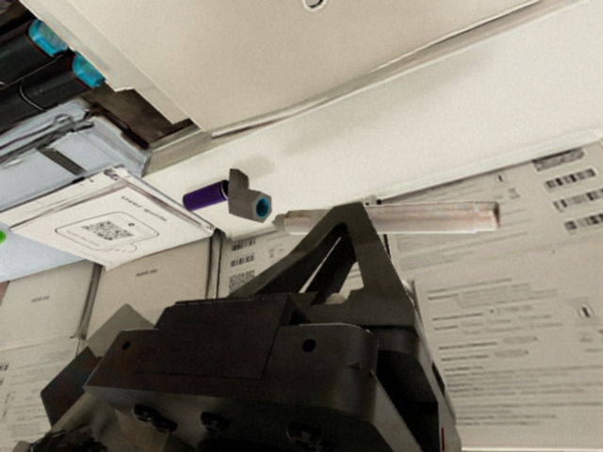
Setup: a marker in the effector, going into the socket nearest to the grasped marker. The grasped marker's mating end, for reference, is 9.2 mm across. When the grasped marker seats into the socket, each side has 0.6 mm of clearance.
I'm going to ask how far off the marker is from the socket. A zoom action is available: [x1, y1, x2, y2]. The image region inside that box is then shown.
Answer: [240, 160, 340, 260]
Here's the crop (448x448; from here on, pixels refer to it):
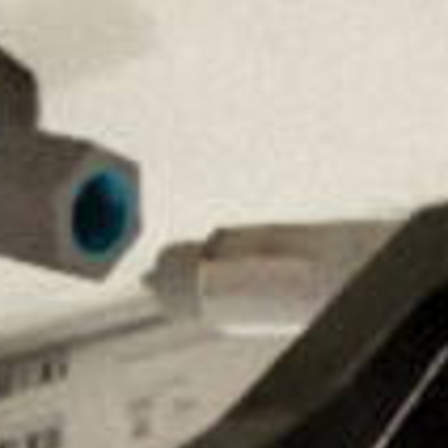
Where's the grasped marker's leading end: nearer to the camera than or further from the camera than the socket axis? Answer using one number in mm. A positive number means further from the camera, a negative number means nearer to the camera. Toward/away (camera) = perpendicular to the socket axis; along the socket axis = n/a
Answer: -2
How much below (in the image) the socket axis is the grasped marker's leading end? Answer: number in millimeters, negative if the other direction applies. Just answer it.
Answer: +7
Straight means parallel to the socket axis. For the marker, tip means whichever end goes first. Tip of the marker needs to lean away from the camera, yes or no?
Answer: No
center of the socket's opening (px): (100, 214)
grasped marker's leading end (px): (142, 281)
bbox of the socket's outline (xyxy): [71, 172, 127, 255]
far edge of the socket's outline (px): (126, 221)
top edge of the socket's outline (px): (110, 173)
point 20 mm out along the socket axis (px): (226, 243)
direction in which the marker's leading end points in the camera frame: [-0.82, 0.02, 0.57]
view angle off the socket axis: 50°
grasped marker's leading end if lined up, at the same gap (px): (167, 229)
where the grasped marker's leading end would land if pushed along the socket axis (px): (75, 264)
